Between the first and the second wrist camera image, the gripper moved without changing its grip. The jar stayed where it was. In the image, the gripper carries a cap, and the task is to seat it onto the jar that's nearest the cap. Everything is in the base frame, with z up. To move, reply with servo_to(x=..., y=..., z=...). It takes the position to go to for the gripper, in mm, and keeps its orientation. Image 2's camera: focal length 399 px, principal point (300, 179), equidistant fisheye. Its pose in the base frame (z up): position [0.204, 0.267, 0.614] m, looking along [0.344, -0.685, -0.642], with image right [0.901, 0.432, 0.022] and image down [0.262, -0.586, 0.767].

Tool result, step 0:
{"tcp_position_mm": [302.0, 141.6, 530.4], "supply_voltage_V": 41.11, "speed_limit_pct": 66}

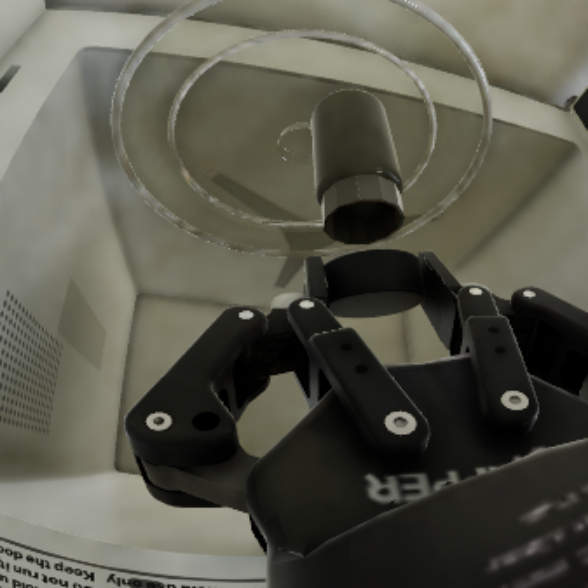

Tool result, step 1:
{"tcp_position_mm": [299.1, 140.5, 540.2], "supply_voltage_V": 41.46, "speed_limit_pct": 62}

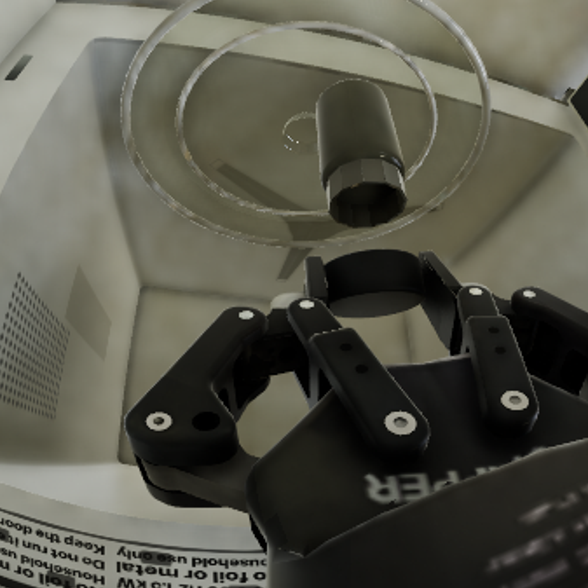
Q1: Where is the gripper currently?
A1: [299.1, 140.5, 540.2]
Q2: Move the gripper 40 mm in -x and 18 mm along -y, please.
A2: servo_to(x=259.1, y=122.5, z=540.2)
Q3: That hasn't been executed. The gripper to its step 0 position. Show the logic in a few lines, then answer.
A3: Now at [299.1, 140.5, 540.2]
Move by [2.9, 1.1, -9.8]
x: 299.1 + 2.9 = 302.0
y: 140.5 + 1.1 = 141.6
z: 540.2 - 9.8 = 530.4
So: servo_to(x=302.0, y=141.6, z=530.4)
